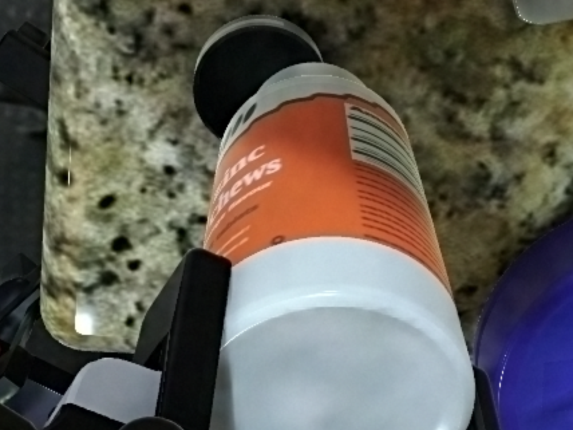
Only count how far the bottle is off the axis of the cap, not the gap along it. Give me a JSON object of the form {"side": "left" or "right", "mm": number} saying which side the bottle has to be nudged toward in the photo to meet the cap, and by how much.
{"side": "left", "mm": 14}
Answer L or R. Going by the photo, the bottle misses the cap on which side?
R
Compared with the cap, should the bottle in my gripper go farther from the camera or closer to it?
It should go closer to the camera.
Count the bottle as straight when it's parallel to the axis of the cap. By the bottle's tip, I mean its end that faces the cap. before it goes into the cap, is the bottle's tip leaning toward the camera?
yes
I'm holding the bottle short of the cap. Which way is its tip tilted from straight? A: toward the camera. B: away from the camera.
A
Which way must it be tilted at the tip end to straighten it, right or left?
left
